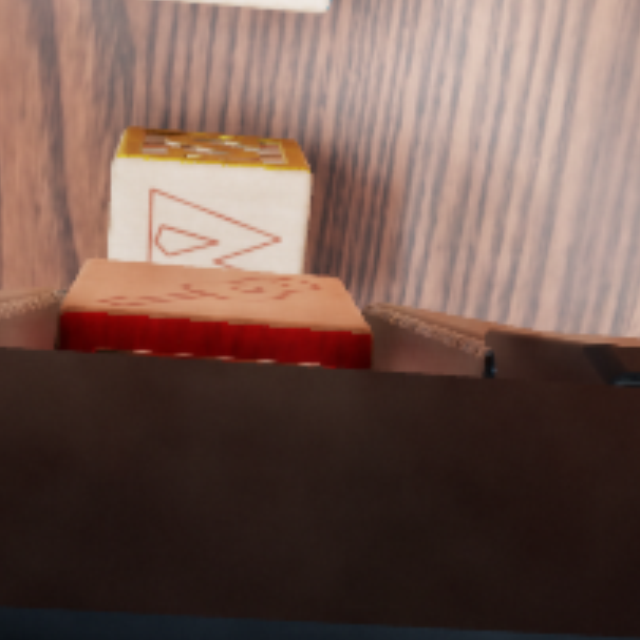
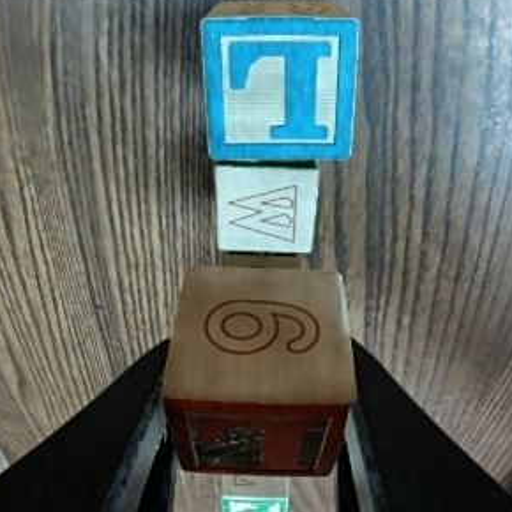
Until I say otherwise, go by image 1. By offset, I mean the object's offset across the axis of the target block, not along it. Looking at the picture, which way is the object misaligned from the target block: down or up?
Down
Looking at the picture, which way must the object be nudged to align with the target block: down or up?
Up
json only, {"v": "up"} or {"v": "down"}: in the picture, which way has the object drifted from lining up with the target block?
{"v": "down"}
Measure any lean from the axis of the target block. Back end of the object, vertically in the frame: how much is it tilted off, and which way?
5°, up
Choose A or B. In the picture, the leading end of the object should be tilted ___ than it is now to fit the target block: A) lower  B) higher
B
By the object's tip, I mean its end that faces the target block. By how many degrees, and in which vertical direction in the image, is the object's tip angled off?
5° down
